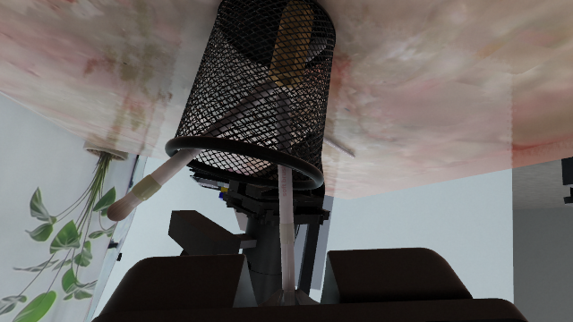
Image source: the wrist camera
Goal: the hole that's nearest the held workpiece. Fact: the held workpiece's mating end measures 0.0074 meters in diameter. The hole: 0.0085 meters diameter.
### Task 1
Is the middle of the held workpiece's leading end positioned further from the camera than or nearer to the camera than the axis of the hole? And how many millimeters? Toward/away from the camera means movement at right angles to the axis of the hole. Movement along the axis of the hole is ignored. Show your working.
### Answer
Leading end at [282, 93], hole at [284, 79]
Gap along the axis ≈ 8.9 mm
Pushed straight in, it lands at [285, 78]
Its miss has a component of 1.7 px nearer to the camera
Scale that way ≈ 0.97 px/mm
Offset = 1.7 / 0.97 = 1.8 mm
Answer: nearer, 1.8 mm

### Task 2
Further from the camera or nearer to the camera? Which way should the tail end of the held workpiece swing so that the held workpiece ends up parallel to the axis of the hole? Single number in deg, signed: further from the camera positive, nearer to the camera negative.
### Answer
-14

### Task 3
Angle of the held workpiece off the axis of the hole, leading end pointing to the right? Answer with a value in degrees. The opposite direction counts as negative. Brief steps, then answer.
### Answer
Leading end at [282, 93]
50 mm back along its center line: [285, 188]
If it were straight, that would be at [263, 186]
The difference has a component of 23.4 px to the right
At about 1.98 px/mm, that's 23.4 / 1.98 = 11.8 mm
Its tail end leans asin(11.8 / 50) = 14° that way, so its leading end points to the left
Answer: -14

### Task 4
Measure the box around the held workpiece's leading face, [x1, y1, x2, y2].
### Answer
[276, 91, 288, 94]

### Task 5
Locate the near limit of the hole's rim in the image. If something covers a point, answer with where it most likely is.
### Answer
[285, 75]

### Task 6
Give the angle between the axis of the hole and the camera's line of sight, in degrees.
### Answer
60°
